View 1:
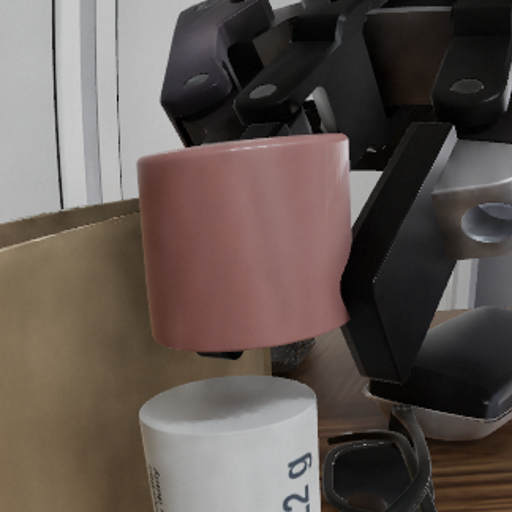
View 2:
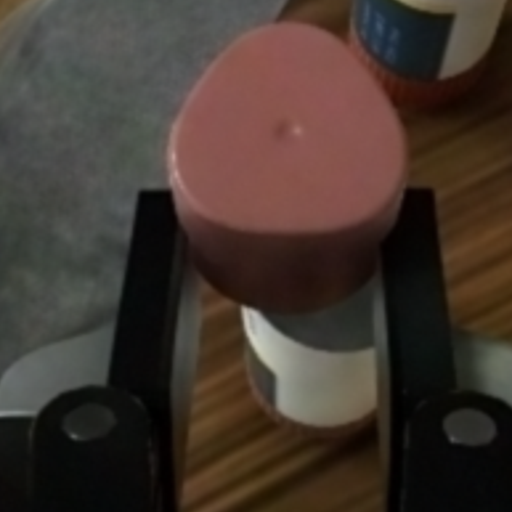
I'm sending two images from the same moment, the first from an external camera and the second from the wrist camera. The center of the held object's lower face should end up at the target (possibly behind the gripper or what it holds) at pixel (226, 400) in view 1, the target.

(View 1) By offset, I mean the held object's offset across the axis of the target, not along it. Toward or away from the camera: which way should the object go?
Away from the camera
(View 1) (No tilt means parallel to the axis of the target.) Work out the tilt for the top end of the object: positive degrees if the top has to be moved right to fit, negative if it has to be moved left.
+3°
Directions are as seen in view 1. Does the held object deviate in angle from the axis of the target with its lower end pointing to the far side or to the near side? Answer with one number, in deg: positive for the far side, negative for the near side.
+4
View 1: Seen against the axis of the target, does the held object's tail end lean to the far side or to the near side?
Near side
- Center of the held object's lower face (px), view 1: [253, 319]
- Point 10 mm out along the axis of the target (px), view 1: [221, 336]
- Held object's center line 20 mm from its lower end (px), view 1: [238, 175]
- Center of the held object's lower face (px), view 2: [286, 209]
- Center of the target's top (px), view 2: [338, 252]
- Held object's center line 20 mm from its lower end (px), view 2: [288, 146]
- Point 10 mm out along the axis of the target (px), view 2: [342, 232]
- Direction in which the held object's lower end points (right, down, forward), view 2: [0.04, 0.44, 0.90]
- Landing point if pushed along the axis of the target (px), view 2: [285, 237]
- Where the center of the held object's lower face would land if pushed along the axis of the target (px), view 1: [259, 410]
